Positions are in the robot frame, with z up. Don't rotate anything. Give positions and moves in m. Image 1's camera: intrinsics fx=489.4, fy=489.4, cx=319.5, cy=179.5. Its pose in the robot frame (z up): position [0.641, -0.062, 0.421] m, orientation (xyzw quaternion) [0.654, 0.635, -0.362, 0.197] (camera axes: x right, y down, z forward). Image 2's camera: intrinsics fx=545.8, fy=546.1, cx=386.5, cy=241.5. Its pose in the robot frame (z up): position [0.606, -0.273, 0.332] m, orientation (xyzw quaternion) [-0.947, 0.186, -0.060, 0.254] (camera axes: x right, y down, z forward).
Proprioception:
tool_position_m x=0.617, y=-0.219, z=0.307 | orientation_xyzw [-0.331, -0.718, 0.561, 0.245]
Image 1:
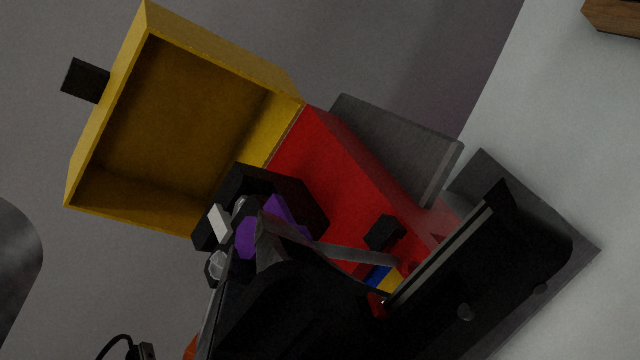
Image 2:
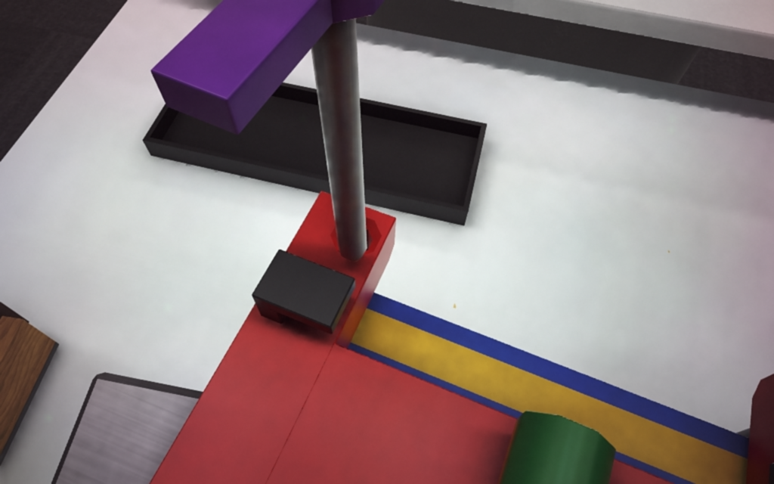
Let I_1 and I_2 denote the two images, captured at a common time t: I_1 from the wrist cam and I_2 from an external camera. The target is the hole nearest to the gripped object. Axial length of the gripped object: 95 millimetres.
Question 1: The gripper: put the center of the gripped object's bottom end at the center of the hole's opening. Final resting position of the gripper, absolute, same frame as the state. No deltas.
x=0.620, y=-0.213, z=0.306

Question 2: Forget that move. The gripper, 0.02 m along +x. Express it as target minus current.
x=0.020, y=0.000, z=0.000
